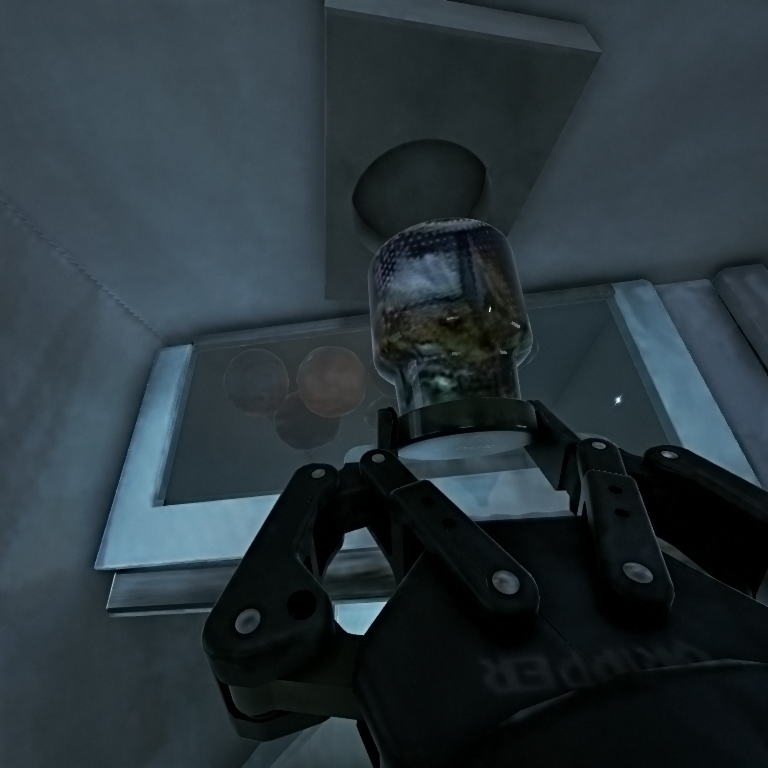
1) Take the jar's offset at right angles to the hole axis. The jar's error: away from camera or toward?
Away from the camera.

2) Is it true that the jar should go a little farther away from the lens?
No

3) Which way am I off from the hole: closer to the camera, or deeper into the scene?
Deeper into the scene.

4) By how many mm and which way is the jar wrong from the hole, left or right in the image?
4.1 mm right

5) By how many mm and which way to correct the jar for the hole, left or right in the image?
4.1 mm left

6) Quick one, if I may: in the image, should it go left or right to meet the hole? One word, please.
left

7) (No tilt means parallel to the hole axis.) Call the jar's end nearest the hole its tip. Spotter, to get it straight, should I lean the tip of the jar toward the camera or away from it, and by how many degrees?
Away from the camera, 7°

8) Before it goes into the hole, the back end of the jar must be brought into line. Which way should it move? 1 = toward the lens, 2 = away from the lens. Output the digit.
1
